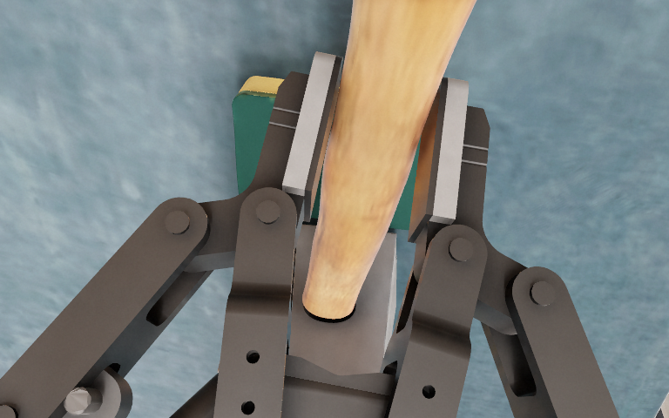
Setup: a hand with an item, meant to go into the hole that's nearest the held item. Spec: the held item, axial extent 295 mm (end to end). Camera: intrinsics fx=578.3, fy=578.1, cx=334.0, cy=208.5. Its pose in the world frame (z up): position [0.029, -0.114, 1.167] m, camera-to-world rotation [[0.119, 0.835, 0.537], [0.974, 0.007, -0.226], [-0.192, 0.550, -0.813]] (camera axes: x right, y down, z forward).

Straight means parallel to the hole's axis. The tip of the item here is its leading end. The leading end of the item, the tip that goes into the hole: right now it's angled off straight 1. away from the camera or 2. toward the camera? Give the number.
1

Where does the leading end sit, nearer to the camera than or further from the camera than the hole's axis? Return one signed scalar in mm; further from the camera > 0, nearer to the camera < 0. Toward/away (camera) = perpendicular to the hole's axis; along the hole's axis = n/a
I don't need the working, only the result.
0

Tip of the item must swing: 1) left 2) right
2

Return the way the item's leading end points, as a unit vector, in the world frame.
[0.82, -0.28, -0.50]

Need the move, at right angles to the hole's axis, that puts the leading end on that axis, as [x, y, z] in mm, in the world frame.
[0.0, 0.0, 0.0]

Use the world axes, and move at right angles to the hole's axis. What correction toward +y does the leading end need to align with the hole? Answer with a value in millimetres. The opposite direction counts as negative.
0
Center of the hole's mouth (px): (329, 303)
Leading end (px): (328, 301)
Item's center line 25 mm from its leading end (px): (331, 287)
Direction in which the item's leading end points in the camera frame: [-0.08, 0.41, 0.91]
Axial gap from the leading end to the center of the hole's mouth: 5 mm
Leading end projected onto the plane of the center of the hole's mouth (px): (329, 303)
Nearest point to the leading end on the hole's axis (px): (328, 301)
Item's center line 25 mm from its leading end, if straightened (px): (323, 286)
